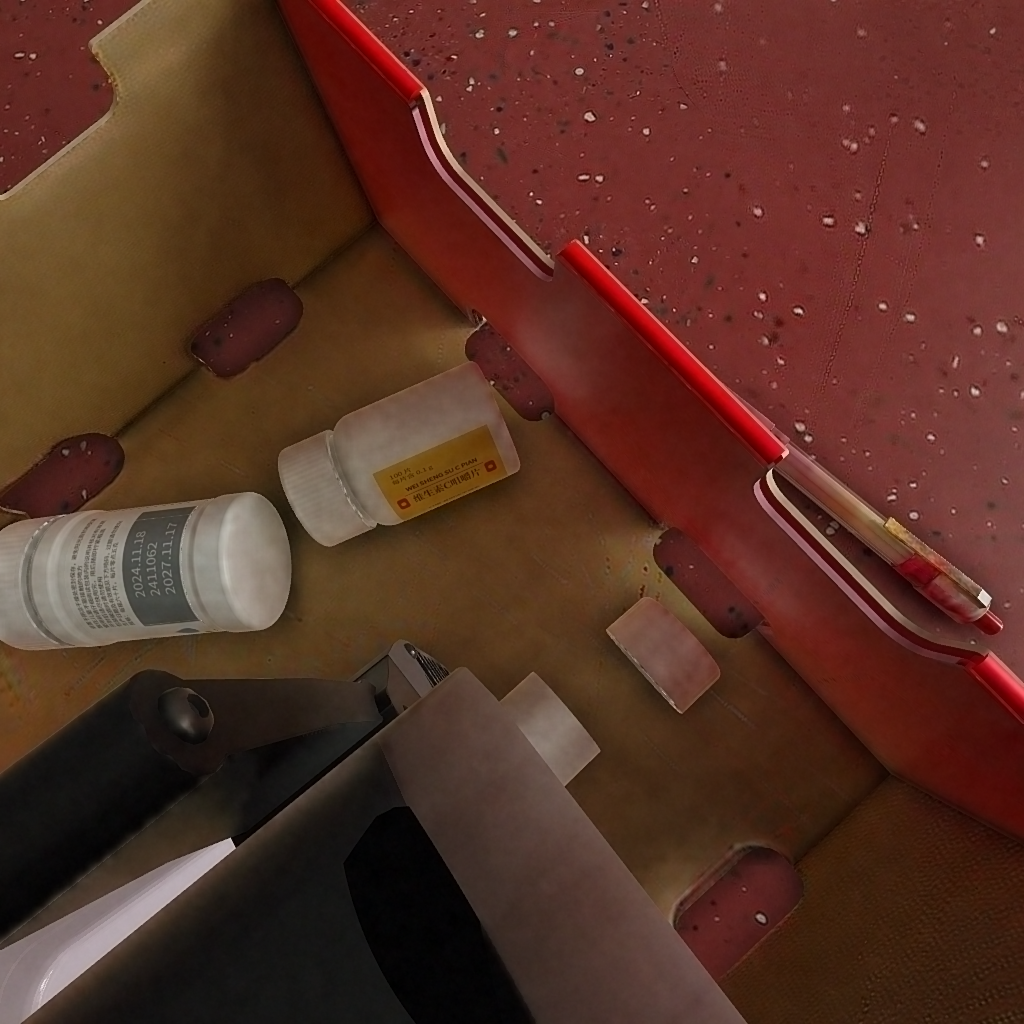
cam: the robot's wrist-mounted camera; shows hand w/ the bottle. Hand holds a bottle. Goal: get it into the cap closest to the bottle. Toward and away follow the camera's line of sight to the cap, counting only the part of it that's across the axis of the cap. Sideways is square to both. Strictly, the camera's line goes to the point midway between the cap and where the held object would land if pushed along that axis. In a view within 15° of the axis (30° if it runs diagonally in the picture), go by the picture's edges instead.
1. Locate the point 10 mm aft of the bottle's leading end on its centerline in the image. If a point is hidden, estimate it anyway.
[537, 737]
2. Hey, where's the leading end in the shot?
[565, 710]
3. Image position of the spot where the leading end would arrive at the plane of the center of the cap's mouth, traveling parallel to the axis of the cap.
[628, 653]
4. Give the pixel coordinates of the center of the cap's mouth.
[642, 670]
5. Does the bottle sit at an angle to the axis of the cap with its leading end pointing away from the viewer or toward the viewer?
away
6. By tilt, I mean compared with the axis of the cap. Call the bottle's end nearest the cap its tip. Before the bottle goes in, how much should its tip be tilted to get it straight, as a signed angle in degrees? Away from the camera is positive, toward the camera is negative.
-9°
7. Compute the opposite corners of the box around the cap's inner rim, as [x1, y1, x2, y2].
[609, 634, 675, 708]
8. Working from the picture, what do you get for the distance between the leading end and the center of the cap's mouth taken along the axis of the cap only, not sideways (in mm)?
22.4 mm
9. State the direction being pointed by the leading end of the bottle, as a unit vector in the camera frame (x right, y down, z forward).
[0.76, -0.62, 0.20]
